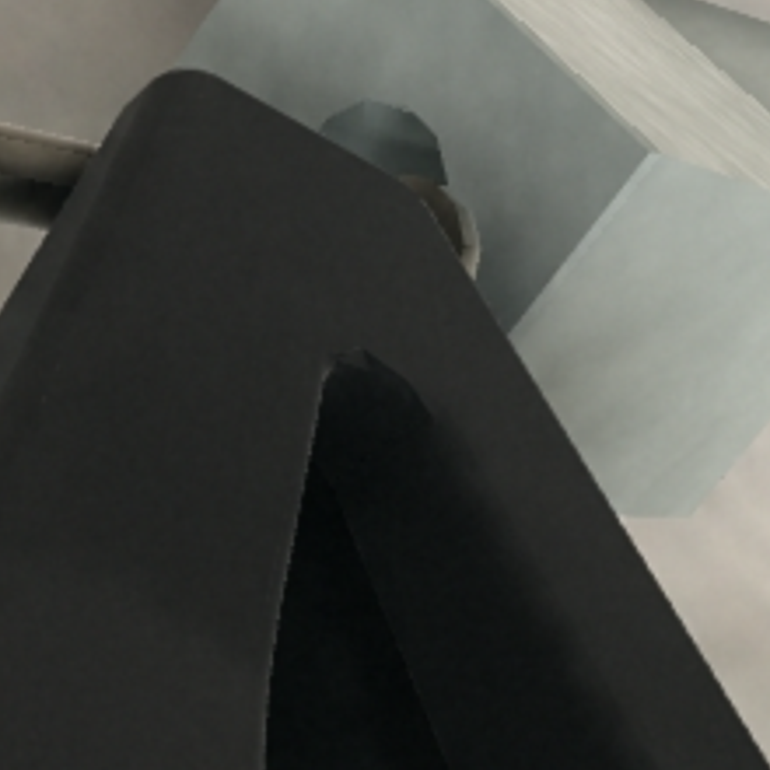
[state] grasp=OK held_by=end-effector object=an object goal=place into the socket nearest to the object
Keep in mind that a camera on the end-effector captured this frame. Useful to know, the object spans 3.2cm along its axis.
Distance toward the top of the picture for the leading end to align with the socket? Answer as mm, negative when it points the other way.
2
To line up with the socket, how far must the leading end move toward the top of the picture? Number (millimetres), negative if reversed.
2
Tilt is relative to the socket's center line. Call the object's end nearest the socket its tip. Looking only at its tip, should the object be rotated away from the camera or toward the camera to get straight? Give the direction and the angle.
Away from the camera, 4°
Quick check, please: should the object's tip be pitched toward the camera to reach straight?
No
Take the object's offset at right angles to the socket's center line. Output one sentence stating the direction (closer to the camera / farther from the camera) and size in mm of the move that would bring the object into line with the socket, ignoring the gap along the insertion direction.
Move it 8 mm farther from the camera.
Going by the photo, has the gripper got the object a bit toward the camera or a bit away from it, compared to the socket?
A bit toward the camera, 8 mm.
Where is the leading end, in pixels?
(433, 258)
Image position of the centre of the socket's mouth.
(366, 195)
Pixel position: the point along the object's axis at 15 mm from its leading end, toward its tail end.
(216, 215)
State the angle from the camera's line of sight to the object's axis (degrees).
40
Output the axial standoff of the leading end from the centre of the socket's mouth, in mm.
4
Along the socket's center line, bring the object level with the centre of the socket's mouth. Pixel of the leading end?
(479, 268)
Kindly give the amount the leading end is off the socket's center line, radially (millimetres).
9
